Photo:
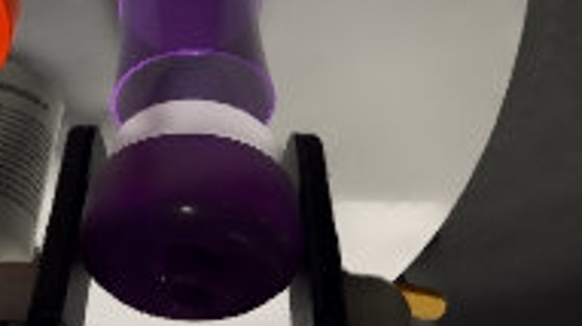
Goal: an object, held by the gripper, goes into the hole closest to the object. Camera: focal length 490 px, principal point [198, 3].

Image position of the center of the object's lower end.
[194, 159]
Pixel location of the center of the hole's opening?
[193, 107]
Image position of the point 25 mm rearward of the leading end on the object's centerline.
[189, 263]
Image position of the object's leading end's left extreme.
[112, 158]
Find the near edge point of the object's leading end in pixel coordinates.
[192, 99]
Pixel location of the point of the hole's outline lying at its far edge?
[195, 152]
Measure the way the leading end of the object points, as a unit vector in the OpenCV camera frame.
[0.03, -0.56, 0.83]
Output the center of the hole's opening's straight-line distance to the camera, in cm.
13.3 cm
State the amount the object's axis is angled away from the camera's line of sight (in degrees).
52 degrees
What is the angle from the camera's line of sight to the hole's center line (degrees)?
51 degrees
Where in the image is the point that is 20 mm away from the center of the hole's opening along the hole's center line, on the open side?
[196, 175]
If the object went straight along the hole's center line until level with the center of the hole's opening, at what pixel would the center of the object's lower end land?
[192, 107]
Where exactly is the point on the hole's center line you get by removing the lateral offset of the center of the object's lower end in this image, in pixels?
[196, 159]
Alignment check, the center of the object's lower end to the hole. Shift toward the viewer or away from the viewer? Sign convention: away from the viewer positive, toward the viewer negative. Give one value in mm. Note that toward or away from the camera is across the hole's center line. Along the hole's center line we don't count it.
0.1
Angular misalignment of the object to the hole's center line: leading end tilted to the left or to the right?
right
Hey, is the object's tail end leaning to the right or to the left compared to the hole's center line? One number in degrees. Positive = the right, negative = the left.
-4
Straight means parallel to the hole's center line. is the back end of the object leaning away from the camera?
no
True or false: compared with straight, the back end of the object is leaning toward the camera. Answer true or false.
true
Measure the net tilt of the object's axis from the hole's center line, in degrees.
7 degrees
